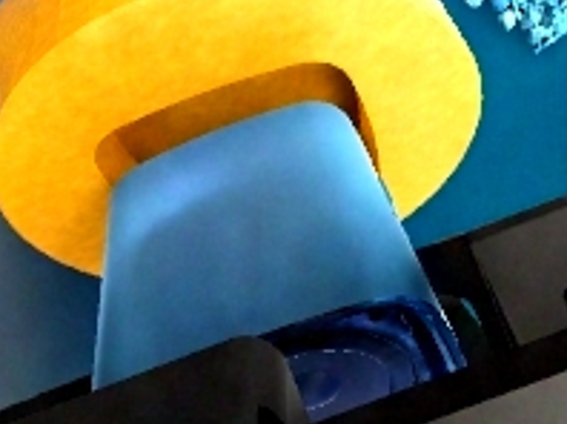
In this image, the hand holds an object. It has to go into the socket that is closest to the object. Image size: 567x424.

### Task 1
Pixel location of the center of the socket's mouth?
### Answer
(250, 170)
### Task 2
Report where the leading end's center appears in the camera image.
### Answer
(259, 219)
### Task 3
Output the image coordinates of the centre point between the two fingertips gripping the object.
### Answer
(286, 327)
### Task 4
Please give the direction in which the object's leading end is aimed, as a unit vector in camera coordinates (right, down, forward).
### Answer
[-0.16, -0.49, 0.86]
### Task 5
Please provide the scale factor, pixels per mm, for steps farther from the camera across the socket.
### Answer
1.9
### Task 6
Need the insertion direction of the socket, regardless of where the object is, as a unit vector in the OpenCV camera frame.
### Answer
[-0.19, -0.68, 0.71]
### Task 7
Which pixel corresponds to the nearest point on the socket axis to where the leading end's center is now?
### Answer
(256, 201)
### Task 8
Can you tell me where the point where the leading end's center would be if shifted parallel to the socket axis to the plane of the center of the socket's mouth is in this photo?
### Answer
(253, 188)
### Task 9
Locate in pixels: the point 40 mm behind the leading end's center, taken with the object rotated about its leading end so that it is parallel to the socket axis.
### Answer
(287, 357)
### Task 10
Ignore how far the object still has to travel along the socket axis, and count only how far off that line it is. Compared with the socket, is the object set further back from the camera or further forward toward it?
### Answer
Further back
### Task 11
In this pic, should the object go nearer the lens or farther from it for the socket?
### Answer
Nearer
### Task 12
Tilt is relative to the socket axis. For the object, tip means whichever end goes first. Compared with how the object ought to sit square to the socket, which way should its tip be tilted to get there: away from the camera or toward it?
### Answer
Toward it
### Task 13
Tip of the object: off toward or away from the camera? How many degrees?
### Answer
Away, 14.0°
